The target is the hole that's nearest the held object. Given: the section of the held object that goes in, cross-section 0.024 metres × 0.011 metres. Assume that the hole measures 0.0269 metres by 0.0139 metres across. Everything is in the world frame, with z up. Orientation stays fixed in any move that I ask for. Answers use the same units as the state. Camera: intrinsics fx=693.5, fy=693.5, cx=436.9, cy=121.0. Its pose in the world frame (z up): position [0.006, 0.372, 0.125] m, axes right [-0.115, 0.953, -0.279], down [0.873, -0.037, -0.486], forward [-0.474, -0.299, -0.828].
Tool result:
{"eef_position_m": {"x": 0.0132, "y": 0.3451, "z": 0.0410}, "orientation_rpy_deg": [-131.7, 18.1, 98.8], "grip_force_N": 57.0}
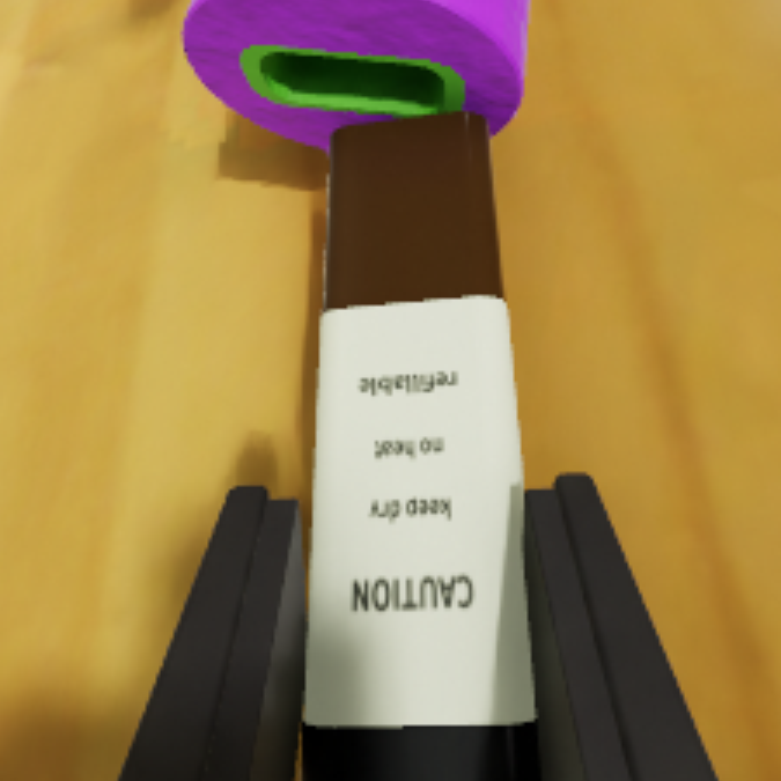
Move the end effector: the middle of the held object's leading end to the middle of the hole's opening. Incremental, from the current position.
{"x": -0.0037, "y": -0.0062, "z": 0.0093}
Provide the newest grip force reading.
57.0 N
